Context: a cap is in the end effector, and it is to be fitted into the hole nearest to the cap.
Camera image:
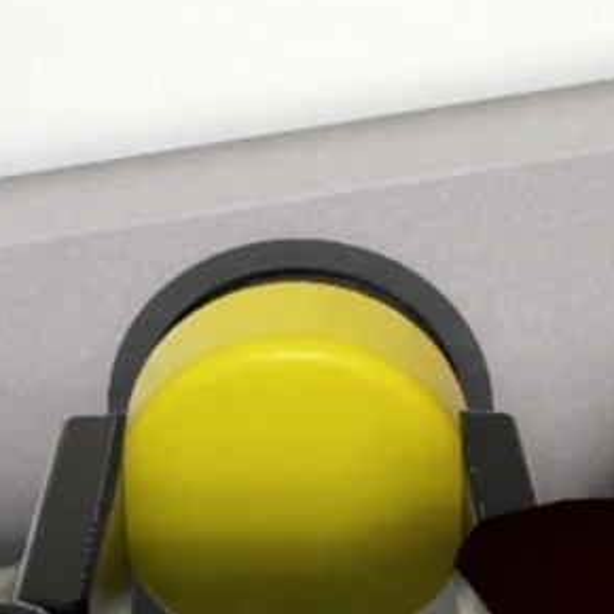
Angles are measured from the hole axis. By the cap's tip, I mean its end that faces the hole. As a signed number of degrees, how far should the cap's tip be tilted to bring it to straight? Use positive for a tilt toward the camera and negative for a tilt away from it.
+4°
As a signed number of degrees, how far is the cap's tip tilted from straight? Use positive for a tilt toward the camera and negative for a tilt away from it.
-4°
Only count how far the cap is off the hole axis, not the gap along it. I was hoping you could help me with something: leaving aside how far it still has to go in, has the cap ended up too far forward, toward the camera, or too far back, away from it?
forward
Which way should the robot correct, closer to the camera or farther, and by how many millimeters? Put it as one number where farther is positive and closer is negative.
+14.1 mm
